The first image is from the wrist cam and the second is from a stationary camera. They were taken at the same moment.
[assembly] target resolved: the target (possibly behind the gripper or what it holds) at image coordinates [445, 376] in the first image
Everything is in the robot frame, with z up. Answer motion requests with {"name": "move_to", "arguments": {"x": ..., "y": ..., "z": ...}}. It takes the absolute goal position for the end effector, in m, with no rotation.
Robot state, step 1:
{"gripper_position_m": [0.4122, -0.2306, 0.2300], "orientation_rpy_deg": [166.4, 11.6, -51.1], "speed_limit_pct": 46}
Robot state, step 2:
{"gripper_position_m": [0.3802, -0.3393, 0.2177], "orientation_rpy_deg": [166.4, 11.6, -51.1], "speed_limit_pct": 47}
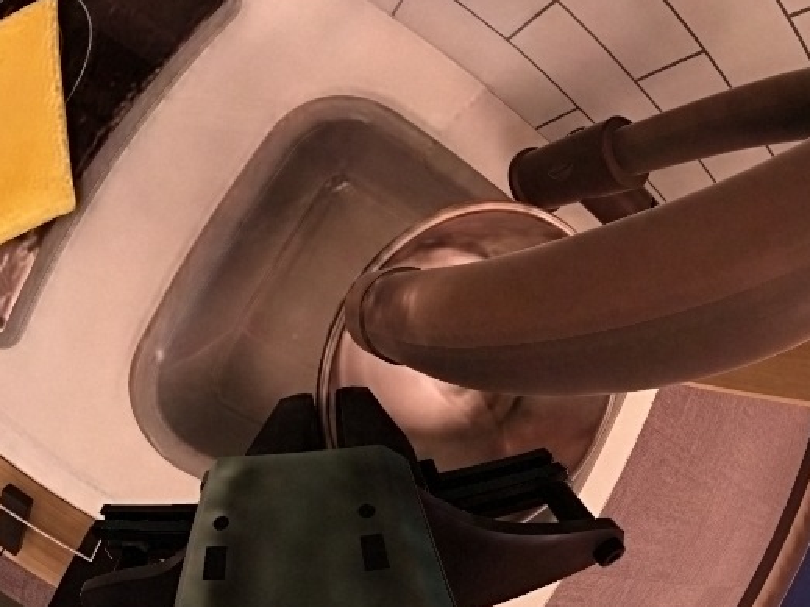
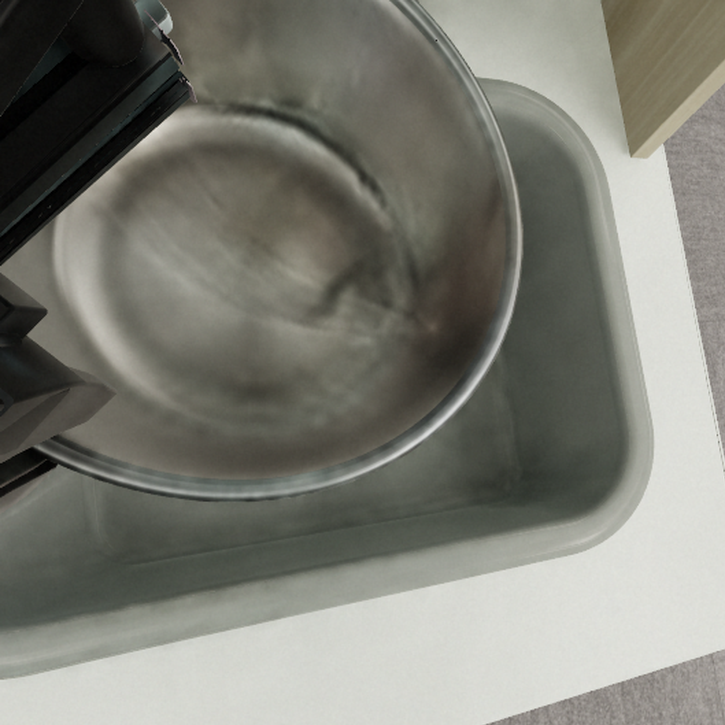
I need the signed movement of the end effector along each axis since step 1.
[-0.0320, -0.1087, -0.0123]
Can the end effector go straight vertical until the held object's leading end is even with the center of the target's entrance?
{"name": "move_to", "arguments": {"x": 0.3802, "y": -0.3393, "z": 0.2056}}
